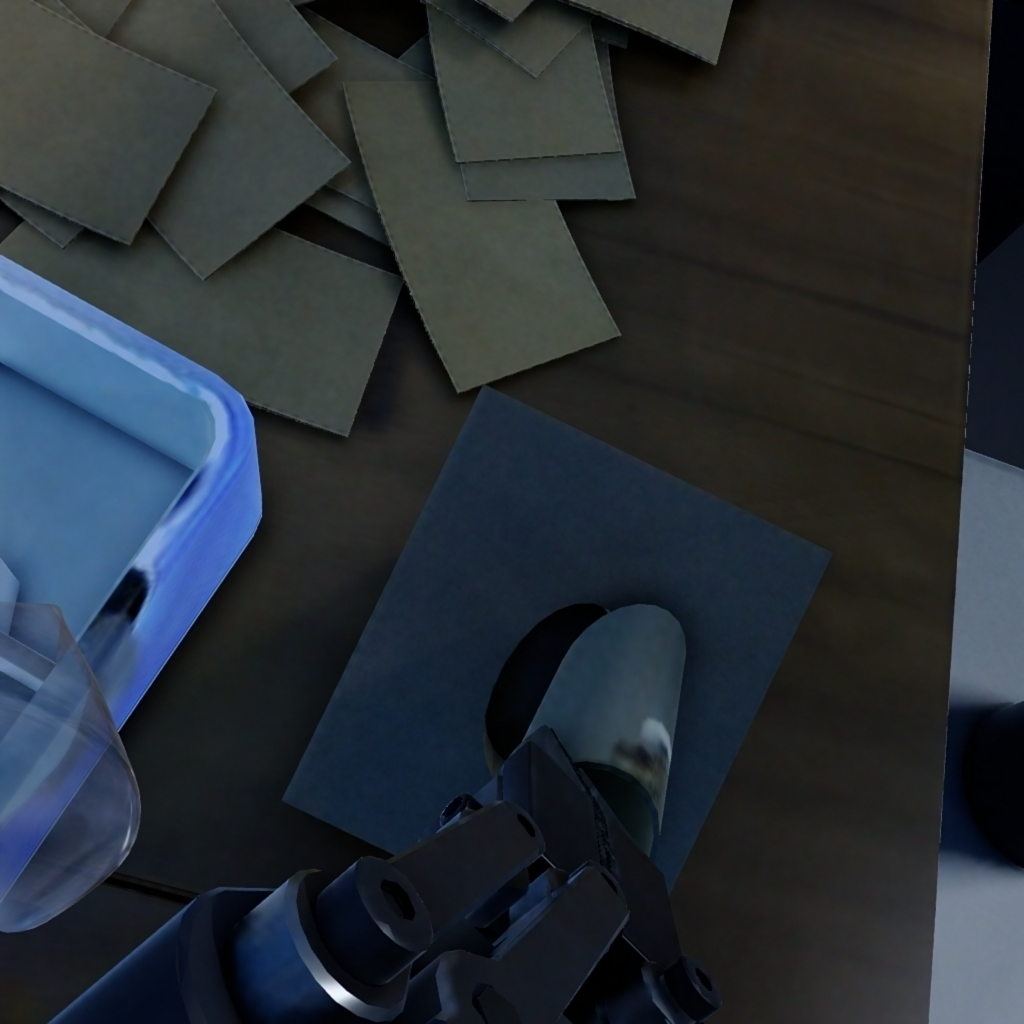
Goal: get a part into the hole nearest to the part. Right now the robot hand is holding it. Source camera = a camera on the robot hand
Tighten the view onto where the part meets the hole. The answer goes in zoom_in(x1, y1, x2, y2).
zoom_in(420, 430, 820, 830)
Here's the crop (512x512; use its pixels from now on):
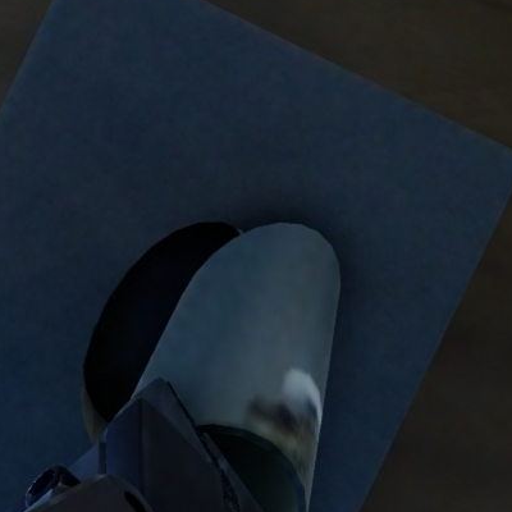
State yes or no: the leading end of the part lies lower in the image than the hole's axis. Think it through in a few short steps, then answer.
Leading end at (254, 309), hole at (174, 345)
Gap along the axis ≈ 11.3 mm
Pushed straight in, it lands at (247, 300)
Its miss has a component of 44.9 px toward the top of the picture
Scale that way ≈ 6.33 px/mm
Offset = 44.9 / 6.33 = 7.1 mm
So: no
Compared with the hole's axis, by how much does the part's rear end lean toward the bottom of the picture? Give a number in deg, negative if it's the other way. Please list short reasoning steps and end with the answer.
Leading end at (254, 309)
20 mm back along its center line: (228, 395)
If it were straight, that would be at (270, 328)
The difference has a component of 70.5 px toward the bottom of the picture
At about 7.27 px/mm, that's 70.5 / 7.27 = 9.7 mm
Its rear end leans asin(9.7 / 20) = 29° that way, so its leading end points toward the top of the picture
So: 29
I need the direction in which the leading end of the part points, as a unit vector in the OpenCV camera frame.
[0.26, -0.48, 0.84]
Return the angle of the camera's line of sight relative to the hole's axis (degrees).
9
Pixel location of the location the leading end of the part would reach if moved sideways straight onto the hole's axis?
(178, 356)
